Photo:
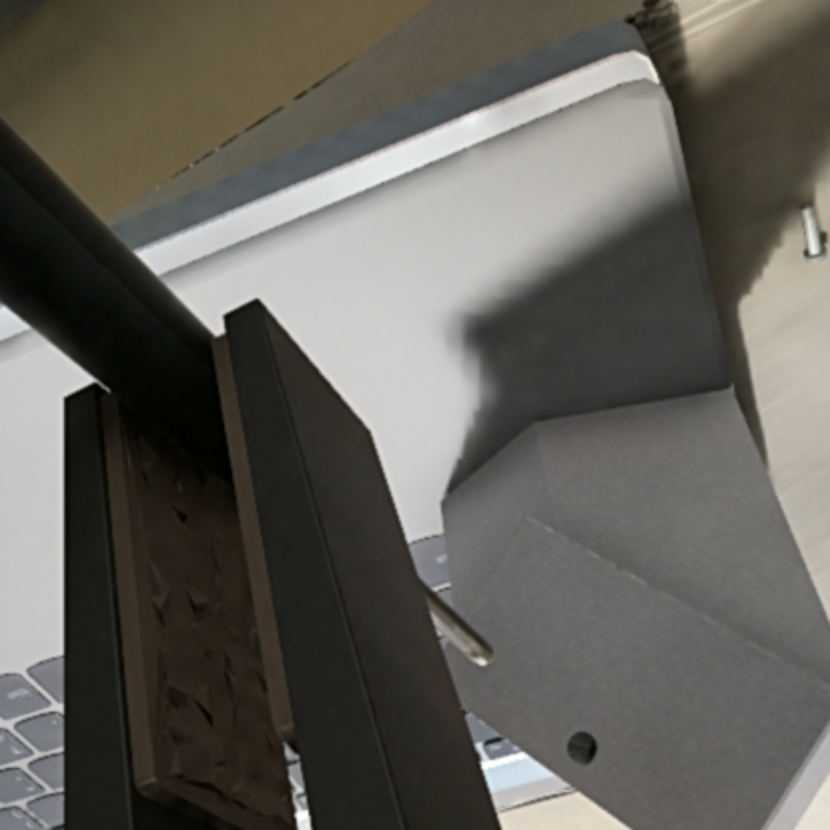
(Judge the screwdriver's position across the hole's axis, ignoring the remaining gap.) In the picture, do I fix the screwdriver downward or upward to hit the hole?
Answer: Fix it downward in the picture.
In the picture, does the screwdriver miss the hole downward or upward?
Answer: It misses upward in the picture.
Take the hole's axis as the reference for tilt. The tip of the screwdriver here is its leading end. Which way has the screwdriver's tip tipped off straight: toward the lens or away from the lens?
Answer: Away from the lens, by 3°.
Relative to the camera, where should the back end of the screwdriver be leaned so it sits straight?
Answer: Away from the camera
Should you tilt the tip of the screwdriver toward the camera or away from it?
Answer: toward
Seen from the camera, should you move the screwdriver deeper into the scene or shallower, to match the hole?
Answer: Shallower
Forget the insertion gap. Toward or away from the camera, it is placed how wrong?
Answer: Too far away from the camera
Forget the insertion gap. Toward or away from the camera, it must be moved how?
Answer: Toward the camera
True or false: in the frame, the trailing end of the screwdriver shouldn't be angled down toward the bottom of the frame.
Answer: False
